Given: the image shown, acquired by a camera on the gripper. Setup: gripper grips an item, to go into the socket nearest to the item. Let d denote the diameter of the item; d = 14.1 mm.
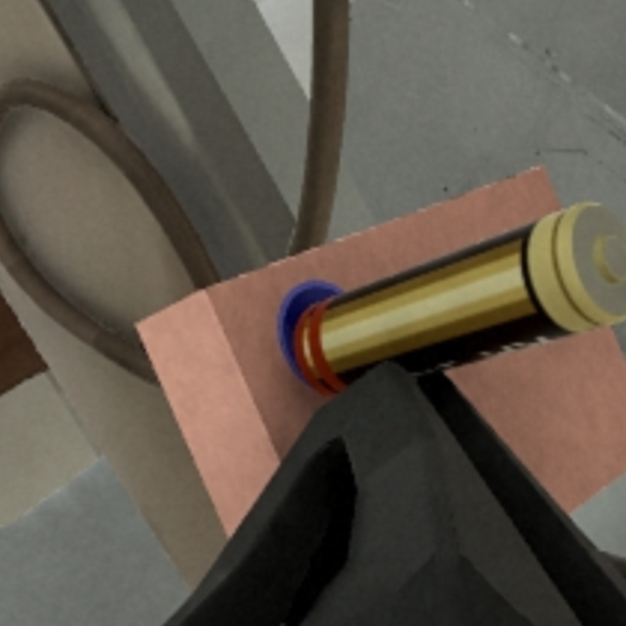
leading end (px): [328, 351]
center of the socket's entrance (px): [325, 336]
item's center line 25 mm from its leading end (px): [455, 310]
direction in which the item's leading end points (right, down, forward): [-0.67, 0.22, 0.71]
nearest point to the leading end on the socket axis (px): [339, 331]
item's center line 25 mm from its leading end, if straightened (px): [448, 304]
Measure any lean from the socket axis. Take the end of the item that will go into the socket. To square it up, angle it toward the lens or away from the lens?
Away from the lens
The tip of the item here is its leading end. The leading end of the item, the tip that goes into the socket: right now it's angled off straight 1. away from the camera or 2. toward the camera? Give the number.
2
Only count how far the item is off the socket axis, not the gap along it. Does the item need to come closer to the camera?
No.
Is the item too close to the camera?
Yes.
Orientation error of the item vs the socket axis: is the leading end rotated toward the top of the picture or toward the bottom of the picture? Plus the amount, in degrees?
2° up
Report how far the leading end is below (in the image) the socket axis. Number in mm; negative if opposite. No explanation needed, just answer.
2.2
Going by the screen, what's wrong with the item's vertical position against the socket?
It's low
